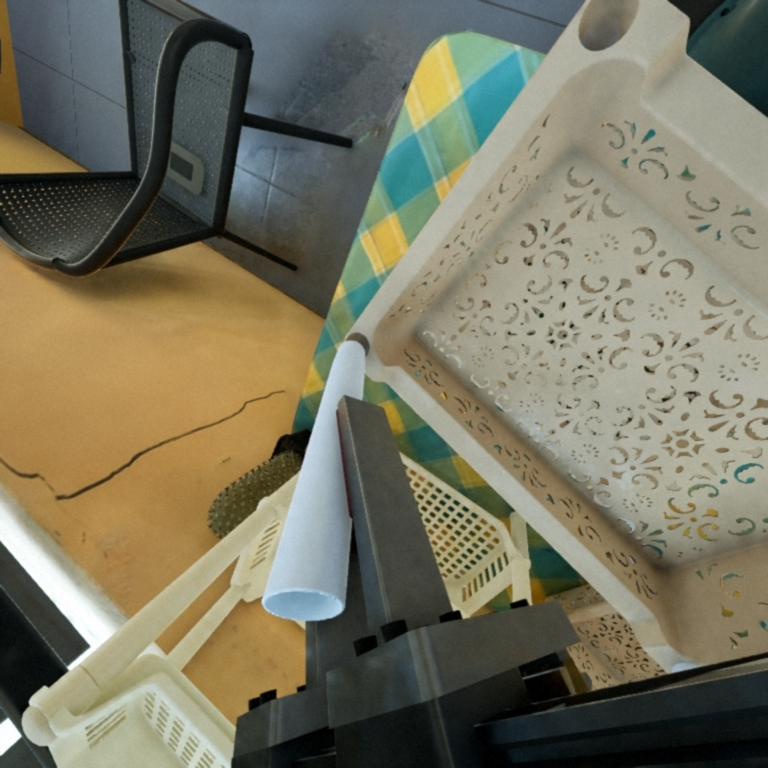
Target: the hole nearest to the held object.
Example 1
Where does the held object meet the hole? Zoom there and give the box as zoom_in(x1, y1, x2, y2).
zoom_in(250, 290, 400, 440)
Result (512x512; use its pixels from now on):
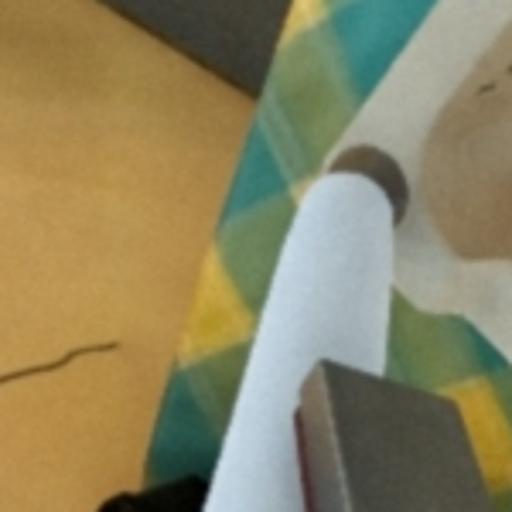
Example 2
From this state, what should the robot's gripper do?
Tilt the held object's tail end 23° toward the top of the picture and 16° to the far side, pivoting on its leading end. Move the held object 2 mm toward the top of the picture and 1 mm to the near side. Then guide it straight in.
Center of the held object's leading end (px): [346, 212]
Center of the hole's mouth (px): [367, 191]
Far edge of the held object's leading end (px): [309, 232]
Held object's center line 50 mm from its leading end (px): [311, 398]
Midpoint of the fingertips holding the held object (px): [319, 478]
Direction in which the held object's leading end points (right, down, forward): [-0.01, -0.56, 0.83]
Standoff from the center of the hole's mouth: 8 mm
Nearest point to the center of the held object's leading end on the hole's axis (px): [345, 199]
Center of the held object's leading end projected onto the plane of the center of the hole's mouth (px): [368, 204]
